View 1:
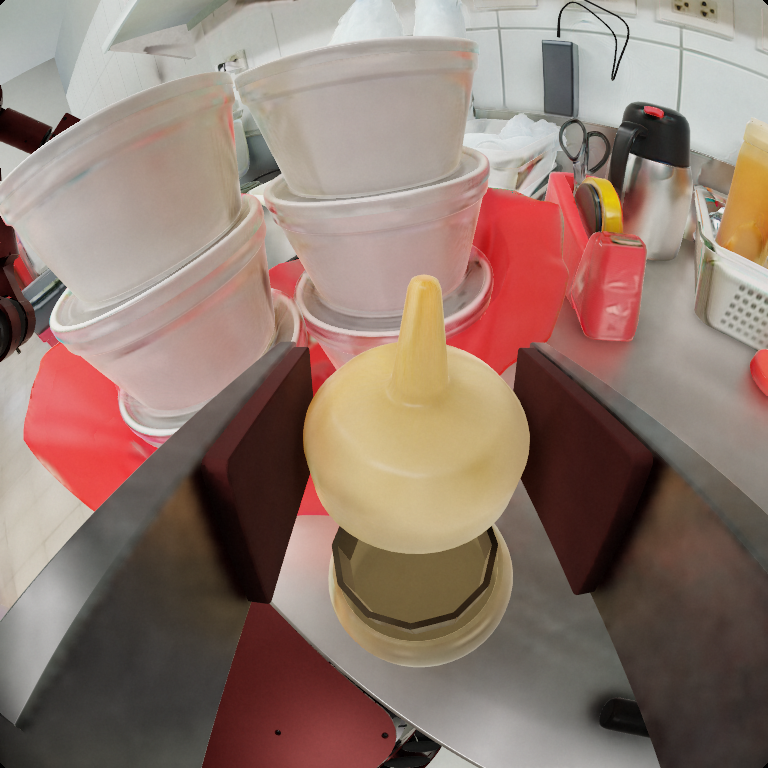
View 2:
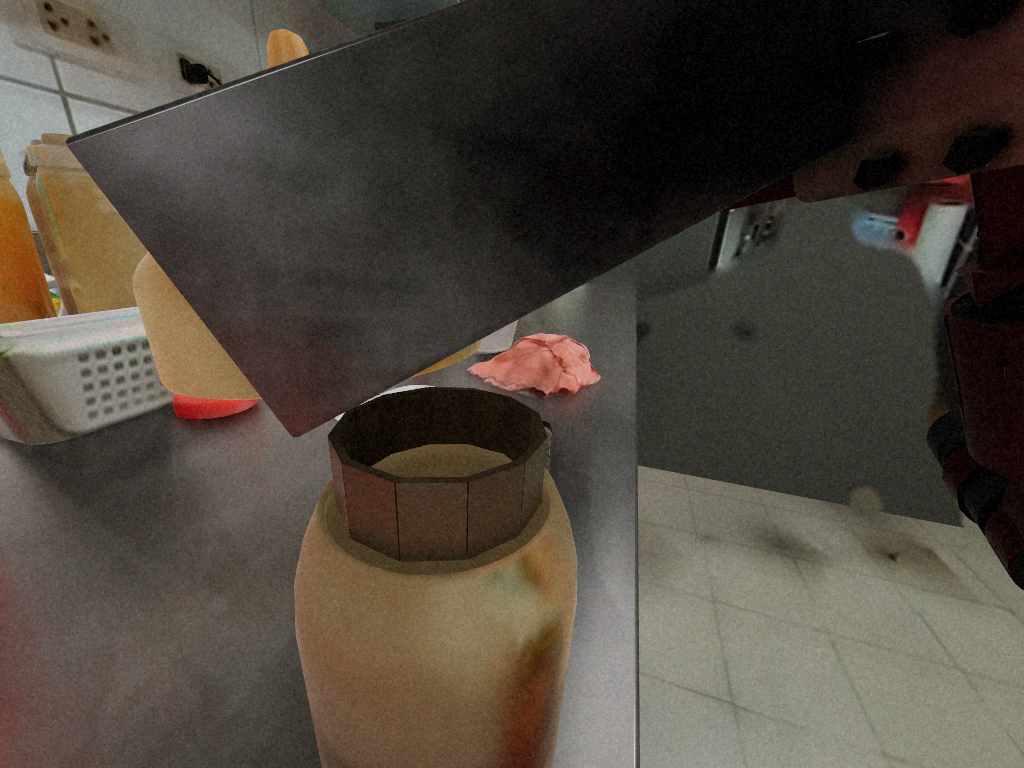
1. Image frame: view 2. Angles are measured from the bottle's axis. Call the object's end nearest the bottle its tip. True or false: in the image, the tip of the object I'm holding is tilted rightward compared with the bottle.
True
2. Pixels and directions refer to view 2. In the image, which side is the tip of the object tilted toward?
Right
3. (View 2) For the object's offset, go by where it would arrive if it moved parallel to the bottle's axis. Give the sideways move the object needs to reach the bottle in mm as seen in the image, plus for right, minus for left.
+14.9 mm
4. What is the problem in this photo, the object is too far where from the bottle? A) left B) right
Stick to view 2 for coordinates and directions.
A
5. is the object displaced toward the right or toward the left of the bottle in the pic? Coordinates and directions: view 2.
toward the left
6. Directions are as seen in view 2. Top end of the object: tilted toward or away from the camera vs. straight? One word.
away
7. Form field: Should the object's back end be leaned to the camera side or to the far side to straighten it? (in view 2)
The back end should be leaned 6.2° to the camera side.
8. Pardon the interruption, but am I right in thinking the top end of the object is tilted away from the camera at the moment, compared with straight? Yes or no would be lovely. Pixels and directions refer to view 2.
Yes
